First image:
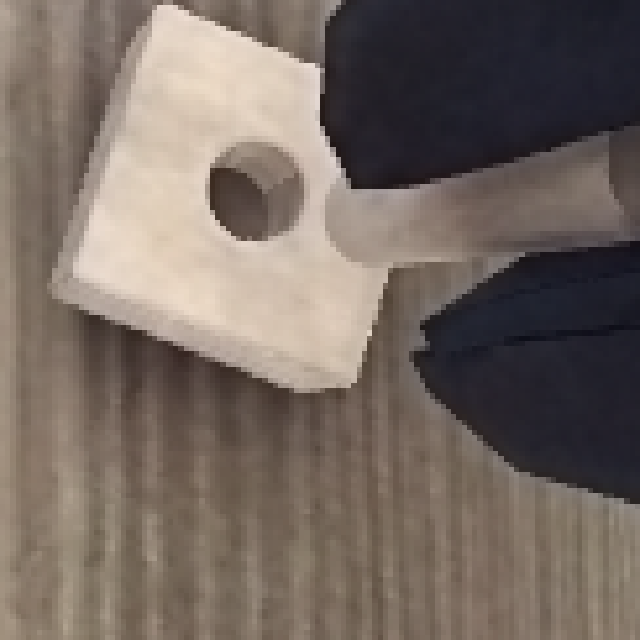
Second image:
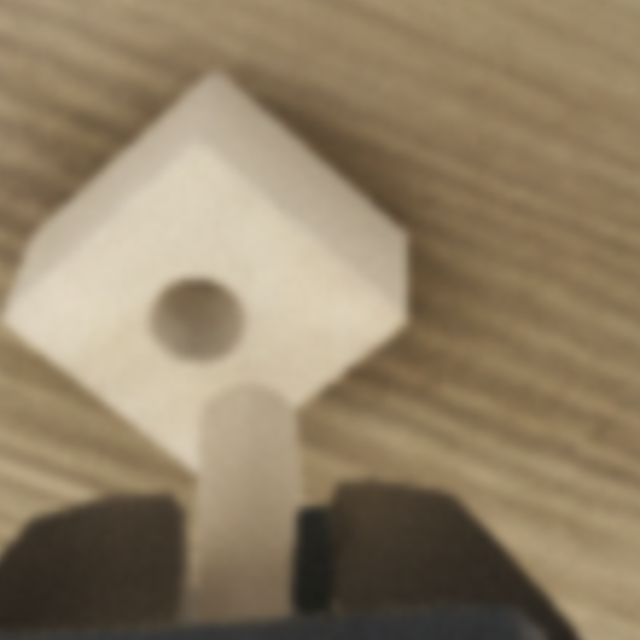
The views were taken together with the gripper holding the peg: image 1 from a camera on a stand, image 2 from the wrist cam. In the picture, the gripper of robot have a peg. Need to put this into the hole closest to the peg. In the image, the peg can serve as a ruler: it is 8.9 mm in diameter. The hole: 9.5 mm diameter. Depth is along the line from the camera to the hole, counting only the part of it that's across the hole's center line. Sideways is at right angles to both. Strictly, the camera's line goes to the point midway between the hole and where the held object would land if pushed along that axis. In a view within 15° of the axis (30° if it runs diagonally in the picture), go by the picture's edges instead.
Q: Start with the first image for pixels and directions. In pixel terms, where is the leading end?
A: (369,215)

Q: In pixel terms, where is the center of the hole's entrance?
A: (257,190)

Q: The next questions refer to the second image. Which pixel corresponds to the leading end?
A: (247,419)

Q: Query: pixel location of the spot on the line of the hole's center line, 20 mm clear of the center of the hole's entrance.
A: (174,439)

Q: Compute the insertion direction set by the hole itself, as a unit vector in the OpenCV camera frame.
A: [0.10, -0.40, 0.91]

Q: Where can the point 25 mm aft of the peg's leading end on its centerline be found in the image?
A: (251,600)

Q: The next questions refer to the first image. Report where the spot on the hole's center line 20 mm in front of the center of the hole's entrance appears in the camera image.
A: (320,151)

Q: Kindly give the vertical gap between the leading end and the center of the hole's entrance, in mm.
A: 19.2 mm

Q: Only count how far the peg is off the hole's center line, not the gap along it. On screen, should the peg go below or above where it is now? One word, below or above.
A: above

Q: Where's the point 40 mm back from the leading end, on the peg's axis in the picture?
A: (616,171)

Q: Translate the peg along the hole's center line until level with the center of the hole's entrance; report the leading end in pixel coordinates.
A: (304,244)

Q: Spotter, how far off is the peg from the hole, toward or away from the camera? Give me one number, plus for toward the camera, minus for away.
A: -1.6 mm

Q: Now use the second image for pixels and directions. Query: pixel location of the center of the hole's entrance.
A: (197,322)

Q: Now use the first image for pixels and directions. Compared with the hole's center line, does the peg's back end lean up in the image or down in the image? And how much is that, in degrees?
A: Down, 5 deg

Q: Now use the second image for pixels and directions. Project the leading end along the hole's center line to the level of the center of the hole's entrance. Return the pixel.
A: (262,307)

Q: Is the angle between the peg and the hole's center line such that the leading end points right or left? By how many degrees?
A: Left, 5 deg
